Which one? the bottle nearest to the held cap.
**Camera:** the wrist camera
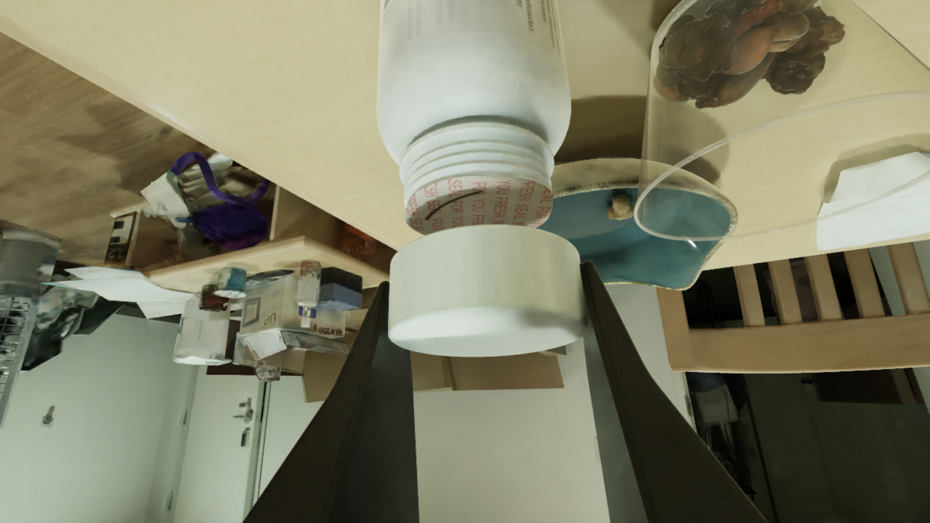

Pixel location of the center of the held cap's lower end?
(484, 268)
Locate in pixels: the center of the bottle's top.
(480, 216)
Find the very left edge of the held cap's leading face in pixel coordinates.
(392, 272)
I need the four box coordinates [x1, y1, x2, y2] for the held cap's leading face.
[390, 223, 578, 298]
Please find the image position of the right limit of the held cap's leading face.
(577, 263)
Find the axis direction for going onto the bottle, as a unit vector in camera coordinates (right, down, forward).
[-0.04, -0.95, 0.32]
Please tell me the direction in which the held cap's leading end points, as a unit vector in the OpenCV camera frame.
[-0.03, -0.92, 0.40]
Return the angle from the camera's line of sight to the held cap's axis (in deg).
67
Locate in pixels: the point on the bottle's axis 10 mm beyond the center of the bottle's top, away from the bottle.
(482, 254)
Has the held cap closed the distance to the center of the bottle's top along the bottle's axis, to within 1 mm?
No
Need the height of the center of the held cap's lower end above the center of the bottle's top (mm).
13.0
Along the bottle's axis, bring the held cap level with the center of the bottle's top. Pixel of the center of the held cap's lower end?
(481, 218)
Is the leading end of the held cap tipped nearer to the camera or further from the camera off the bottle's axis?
Further
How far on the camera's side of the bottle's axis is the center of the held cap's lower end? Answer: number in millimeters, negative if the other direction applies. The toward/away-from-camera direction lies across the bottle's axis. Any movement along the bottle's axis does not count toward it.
-1.7
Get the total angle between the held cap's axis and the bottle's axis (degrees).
5
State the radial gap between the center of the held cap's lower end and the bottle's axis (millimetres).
1.7
